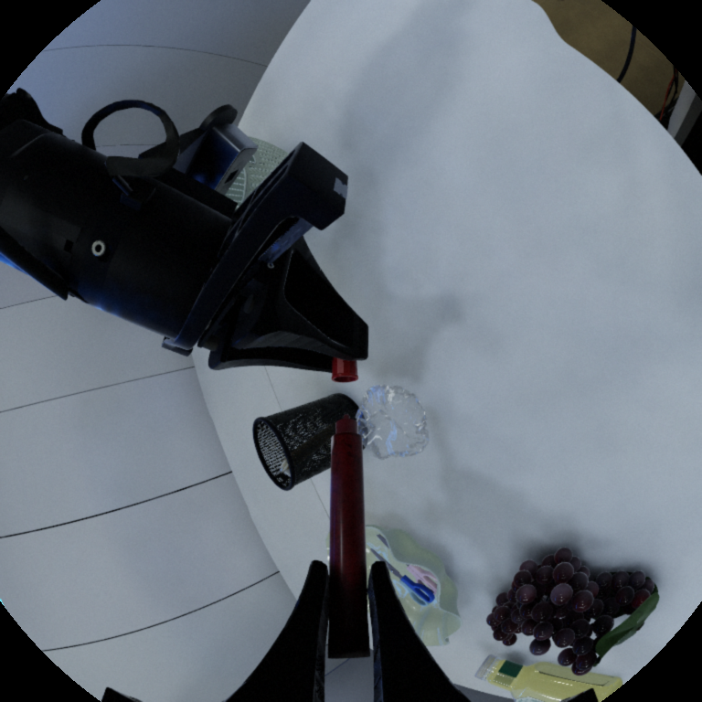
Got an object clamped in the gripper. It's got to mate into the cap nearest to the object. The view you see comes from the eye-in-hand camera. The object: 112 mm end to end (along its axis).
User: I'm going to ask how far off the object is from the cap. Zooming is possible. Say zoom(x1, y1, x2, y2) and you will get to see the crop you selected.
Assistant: zoom(250, 340, 400, 490)
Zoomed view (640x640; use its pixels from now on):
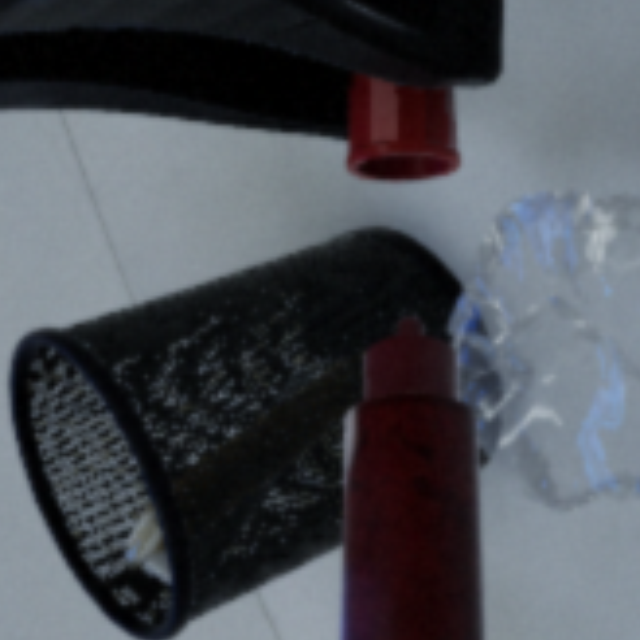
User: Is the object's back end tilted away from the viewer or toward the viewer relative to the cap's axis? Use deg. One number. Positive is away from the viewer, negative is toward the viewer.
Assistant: -22
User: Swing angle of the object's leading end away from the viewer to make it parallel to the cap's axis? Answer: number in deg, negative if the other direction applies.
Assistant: -22
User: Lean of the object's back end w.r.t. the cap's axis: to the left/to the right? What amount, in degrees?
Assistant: Left, 1 deg
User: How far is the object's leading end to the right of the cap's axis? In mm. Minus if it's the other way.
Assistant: 0
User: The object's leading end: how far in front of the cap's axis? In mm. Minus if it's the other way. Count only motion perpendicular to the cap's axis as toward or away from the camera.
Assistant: +10
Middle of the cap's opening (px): [403, 167]
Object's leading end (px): [411, 317]
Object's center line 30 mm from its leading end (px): [412, 565]
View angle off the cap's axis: 75 deg
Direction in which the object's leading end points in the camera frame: [-0.01, -0.74, 0.68]
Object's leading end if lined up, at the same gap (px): [409, 328]
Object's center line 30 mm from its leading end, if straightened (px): [420, 579]
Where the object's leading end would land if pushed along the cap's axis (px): [405, 146]
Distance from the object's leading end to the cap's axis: 10 mm
